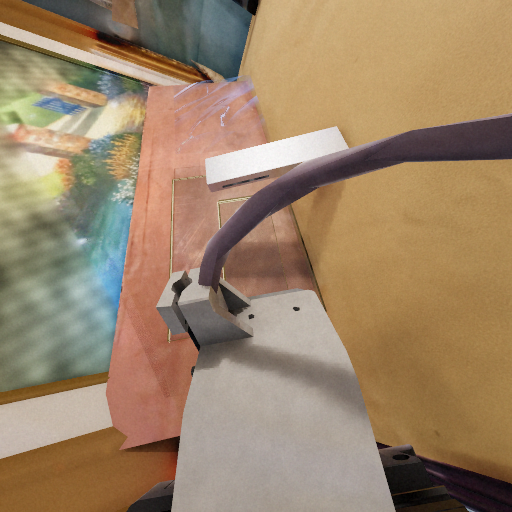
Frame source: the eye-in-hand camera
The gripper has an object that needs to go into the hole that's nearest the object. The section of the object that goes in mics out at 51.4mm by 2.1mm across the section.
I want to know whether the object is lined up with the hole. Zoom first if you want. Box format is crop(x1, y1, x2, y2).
crop(150, 120, 340, 310)
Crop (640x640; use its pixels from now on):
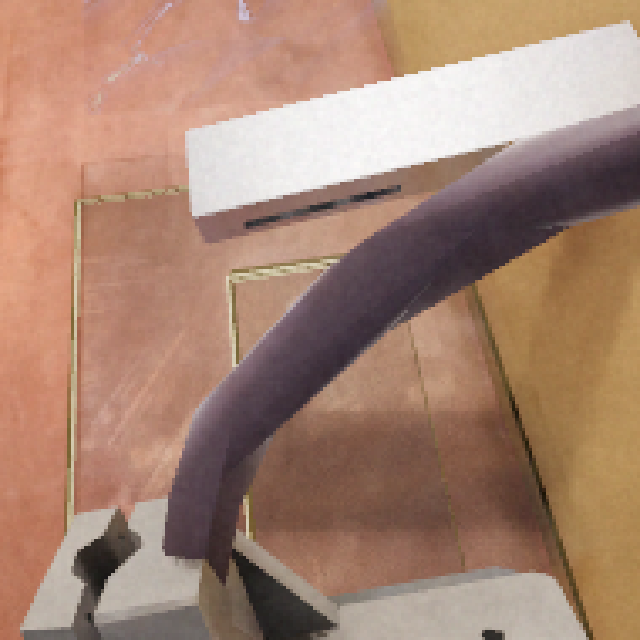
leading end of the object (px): (310,259)
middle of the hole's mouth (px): (321,207)
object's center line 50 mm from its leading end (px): (332,403)
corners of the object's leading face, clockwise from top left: (228,270), (390,243), (390,247), (230,275)
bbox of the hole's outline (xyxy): [242, 184, 400, 228]
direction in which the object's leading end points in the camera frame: [-0.15, -0.92, 0.37]
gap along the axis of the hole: 22.4 mm
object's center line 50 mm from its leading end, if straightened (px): (333,399)
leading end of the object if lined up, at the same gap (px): (331,260)
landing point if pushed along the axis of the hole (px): (300,205)
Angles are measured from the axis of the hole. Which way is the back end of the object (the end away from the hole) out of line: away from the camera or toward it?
Away from the camera
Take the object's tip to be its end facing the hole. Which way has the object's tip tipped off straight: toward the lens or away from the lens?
Toward the lens, by 2°.
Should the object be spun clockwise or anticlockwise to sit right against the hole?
anticlockwise
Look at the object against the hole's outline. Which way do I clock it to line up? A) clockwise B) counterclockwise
B
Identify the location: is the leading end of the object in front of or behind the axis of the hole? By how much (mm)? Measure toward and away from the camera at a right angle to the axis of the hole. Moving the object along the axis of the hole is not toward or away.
in front, 2.3 mm
